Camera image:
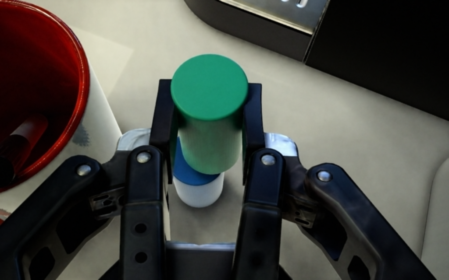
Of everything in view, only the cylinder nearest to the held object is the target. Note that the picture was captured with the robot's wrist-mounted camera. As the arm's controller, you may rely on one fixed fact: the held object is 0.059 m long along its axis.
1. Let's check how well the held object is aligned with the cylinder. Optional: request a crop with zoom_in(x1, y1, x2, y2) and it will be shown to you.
zoom_in(140, 50, 310, 220)
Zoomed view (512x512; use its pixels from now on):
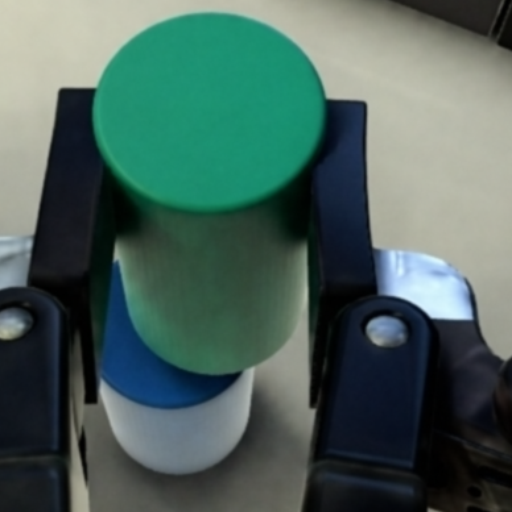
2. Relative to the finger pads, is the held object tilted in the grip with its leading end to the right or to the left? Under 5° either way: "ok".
ok
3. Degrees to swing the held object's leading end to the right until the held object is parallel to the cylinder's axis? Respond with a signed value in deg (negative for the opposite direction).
0
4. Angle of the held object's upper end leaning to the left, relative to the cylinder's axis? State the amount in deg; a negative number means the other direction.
0
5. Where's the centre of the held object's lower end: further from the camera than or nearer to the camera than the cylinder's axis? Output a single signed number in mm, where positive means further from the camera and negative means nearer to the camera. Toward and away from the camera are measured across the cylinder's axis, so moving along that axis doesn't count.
2.8
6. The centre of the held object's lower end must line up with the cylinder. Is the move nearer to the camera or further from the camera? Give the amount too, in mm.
2.8 mm nearer
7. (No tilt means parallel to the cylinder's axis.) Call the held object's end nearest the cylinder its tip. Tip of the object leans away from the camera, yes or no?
No
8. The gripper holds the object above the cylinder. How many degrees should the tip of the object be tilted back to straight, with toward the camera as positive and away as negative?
-5°
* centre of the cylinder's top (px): (170, 322)
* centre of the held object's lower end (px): (216, 292)
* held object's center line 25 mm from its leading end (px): (213, 226)
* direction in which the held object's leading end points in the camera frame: [-0.01, 0.41, 0.91]
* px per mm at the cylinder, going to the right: 6.0
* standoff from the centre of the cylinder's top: 5.9 mm
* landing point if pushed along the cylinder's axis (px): (216, 303)
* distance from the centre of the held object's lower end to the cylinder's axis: 8.3 mm
